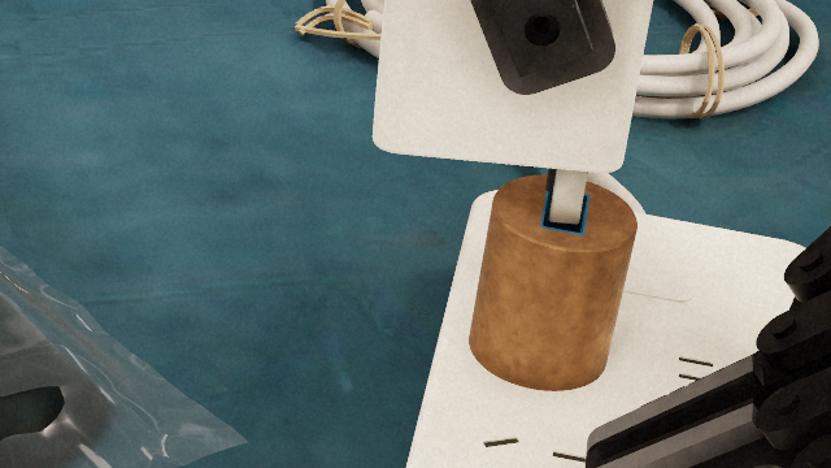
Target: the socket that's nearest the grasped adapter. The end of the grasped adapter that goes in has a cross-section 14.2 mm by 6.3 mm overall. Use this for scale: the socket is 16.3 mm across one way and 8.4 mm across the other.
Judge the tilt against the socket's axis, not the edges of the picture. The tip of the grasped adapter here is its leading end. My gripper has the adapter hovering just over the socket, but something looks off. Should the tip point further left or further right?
Further left.
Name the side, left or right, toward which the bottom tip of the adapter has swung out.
right
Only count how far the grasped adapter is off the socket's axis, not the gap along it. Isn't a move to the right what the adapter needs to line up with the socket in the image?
Yes
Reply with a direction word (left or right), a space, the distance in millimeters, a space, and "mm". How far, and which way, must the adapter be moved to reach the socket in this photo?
right 0.9 mm
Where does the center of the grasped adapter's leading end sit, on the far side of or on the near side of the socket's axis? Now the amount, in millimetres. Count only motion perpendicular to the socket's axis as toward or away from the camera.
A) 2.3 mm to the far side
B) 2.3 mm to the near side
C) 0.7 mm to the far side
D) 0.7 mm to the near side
B
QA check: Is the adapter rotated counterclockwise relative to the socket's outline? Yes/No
Yes
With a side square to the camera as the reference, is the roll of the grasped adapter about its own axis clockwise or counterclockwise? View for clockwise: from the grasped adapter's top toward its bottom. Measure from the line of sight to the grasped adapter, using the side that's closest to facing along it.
counterclockwise
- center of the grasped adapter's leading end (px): (561, 206)
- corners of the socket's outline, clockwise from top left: (549, 188), (587, 196), (582, 233), (542, 225)
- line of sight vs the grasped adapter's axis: 61°
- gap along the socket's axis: 2.0 mm
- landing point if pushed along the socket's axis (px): (560, 215)
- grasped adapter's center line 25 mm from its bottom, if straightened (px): (582, 100)
